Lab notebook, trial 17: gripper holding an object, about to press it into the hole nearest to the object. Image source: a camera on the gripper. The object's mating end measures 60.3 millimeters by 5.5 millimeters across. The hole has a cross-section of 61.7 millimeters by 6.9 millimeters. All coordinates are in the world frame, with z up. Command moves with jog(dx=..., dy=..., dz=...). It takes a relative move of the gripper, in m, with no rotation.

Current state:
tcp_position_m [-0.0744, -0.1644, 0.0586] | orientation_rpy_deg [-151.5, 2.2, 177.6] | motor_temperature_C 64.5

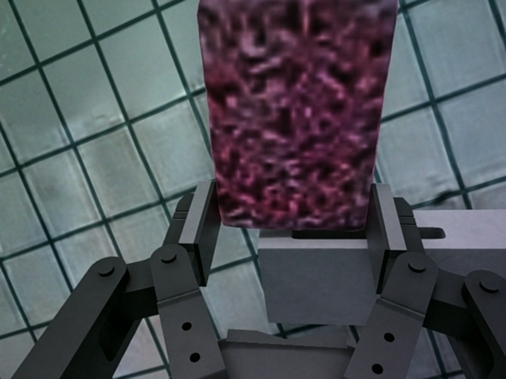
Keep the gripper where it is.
jog(dx=0.0000, dy=0.0000, dz=0.0000)
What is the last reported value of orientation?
[-151.5, 2.2, 177.6]
